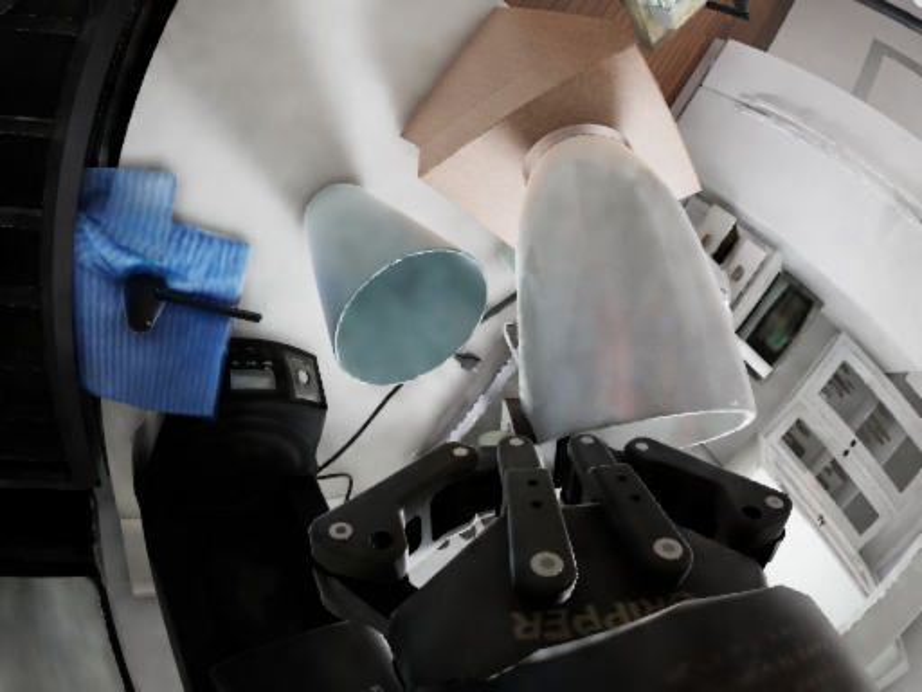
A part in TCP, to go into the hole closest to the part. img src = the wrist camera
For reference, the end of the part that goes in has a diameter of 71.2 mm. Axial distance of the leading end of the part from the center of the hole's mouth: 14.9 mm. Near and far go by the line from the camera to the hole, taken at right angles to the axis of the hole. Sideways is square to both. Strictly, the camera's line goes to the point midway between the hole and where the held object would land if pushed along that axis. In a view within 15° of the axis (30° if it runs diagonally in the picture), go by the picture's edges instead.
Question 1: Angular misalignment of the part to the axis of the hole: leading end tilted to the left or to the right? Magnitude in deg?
Right, 1.2°
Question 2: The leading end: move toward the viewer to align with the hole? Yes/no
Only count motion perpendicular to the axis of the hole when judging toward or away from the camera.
No
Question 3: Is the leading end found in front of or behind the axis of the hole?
In front
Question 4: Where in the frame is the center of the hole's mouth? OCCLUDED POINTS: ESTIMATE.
[579, 171]
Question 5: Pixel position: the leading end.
[584, 176]
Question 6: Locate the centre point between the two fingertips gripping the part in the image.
[526, 413]
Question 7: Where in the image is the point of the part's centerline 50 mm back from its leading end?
[603, 244]
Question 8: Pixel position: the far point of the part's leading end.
[595, 209]
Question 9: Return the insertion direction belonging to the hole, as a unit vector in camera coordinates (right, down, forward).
[-0.04, -0.91, 0.40]
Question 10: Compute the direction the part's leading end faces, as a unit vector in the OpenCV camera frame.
[-0.02, -0.92, 0.40]
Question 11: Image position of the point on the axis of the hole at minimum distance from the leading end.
[585, 187]
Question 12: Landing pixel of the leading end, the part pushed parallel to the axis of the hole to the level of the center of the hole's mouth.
[578, 159]
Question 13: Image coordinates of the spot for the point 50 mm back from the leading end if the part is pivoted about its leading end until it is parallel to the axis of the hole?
[605, 244]
